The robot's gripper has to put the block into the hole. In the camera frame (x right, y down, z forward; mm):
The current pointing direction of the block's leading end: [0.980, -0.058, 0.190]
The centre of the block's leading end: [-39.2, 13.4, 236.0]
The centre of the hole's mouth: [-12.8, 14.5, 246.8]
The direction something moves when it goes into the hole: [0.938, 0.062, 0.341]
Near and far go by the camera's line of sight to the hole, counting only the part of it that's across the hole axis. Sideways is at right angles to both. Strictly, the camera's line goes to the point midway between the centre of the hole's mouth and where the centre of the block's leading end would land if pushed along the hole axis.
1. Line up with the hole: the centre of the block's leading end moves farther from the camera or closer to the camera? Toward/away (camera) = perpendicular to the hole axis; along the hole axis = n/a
farther
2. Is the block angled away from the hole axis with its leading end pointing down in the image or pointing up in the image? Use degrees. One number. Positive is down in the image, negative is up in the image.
-6.5
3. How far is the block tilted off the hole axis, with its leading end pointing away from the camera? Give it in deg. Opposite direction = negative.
-9.3
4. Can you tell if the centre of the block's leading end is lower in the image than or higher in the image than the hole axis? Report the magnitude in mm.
lower, 1 mm
